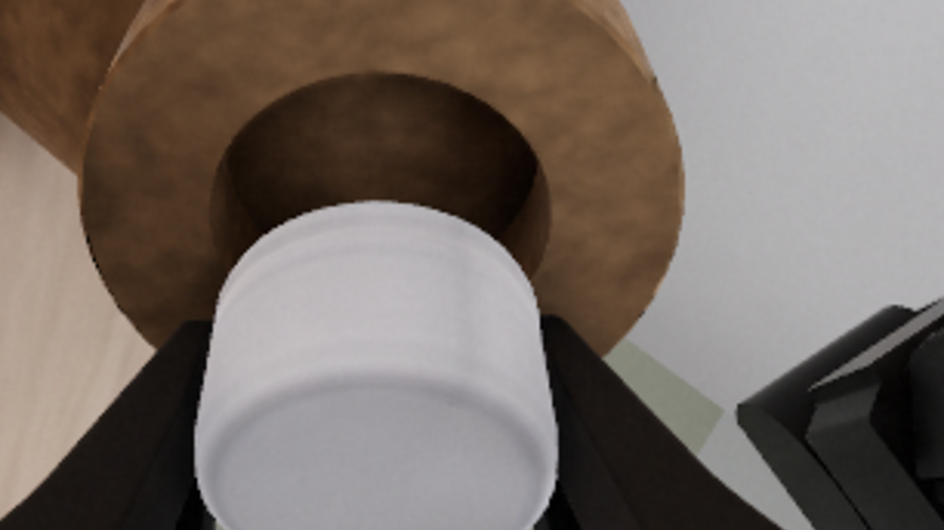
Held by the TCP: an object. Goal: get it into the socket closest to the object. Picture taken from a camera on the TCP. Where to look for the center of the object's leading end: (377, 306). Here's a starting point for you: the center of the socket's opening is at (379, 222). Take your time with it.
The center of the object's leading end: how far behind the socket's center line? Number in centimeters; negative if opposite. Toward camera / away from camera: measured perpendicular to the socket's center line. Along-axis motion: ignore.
+0.9
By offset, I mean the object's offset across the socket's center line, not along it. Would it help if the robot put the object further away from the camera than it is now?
No
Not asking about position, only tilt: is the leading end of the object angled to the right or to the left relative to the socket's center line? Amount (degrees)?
left, 0.9°
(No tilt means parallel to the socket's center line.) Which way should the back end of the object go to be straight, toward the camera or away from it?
Toward the camera, by 6.0°.
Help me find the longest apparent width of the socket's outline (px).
342 px
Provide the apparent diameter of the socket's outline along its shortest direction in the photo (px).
278 px
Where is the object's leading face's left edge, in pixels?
(225, 304)
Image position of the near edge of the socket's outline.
(384, 72)
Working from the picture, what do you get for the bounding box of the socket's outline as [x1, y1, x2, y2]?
[209, 72, 551, 351]
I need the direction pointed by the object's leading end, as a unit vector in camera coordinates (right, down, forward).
[0.00, -0.57, 0.82]
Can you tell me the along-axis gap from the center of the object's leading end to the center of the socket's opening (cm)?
0.2 cm
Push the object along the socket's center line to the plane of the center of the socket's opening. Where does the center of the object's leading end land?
(377, 291)
